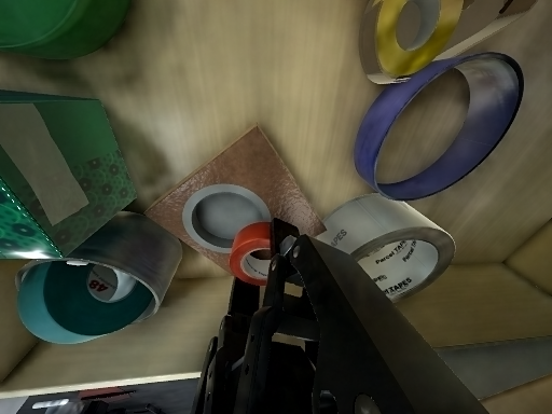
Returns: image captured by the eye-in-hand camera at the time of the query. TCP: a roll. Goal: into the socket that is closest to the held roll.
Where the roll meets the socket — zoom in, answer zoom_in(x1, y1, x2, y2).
zoom_in(160, 110, 380, 330)
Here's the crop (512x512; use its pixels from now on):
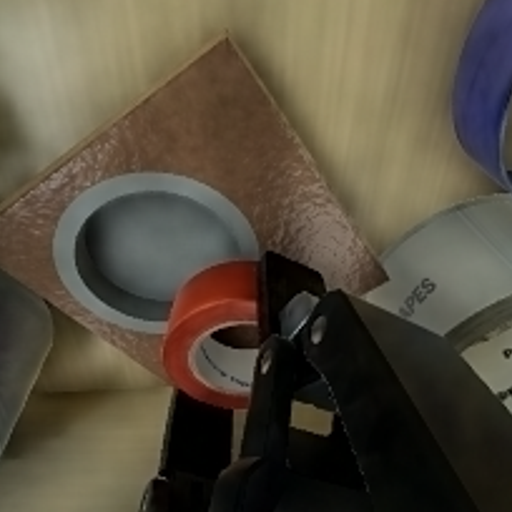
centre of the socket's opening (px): [161, 263]
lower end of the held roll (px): [246, 318]
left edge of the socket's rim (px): [74, 260]
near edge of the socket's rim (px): [159, 191]
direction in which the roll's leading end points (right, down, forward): [-0.03, -0.53, 0.85]
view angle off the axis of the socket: 38°
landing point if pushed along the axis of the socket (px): [245, 309]
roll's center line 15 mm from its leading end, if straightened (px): [248, 351]
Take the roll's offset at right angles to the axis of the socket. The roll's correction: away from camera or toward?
Toward the camera.
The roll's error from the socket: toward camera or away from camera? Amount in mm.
Away from camera, 20.2 mm.
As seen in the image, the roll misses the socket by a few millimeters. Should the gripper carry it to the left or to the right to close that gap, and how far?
To the left, 30.3 mm
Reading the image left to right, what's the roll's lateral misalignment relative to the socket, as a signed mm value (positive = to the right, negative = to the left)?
+30.3 mm
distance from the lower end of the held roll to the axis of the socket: 36.4 mm
